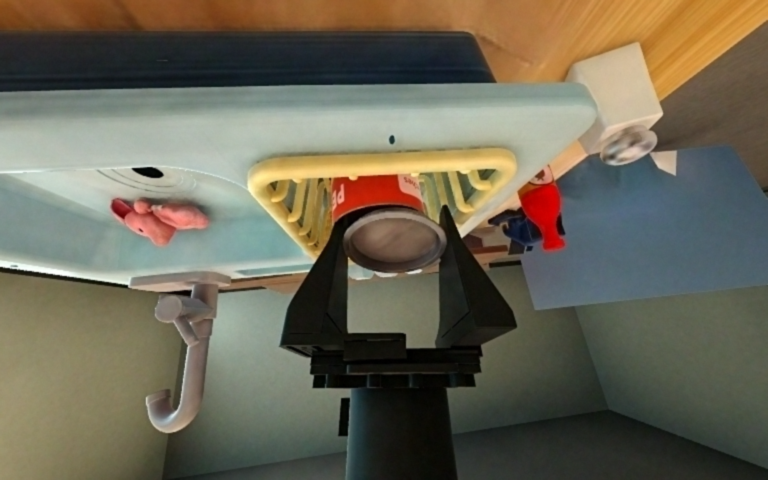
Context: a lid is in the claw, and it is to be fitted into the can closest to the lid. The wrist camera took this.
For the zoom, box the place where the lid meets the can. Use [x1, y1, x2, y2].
[260, 110, 490, 340]
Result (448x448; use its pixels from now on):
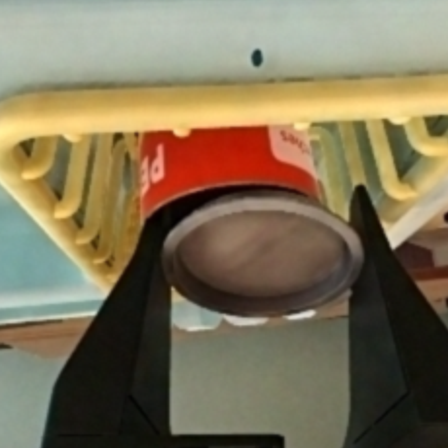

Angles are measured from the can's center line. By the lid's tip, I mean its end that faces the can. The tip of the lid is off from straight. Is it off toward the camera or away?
away

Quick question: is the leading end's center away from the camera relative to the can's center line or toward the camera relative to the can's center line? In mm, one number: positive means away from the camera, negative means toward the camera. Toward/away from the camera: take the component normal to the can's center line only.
+0.8

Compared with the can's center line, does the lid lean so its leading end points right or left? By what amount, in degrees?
Right, 5 degrees

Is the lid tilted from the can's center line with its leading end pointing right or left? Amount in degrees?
Right, 5 degrees

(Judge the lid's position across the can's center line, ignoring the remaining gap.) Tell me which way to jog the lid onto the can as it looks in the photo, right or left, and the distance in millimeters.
Left, 8.8 millimeters

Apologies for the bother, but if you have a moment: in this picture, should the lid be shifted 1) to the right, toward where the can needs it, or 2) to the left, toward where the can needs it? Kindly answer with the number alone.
2
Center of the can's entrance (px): [232, 222]
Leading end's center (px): [261, 249]
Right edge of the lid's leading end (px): [347, 245]
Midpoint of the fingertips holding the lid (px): [263, 195]
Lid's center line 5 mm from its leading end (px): [261, 261]
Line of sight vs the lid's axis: 53 degrees
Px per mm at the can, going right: 2.9
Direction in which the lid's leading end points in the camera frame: [0.01, -0.80, 0.60]
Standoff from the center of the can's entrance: 10.5 mm
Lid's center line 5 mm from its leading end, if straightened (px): [263, 263]
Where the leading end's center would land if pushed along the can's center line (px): [257, 220]
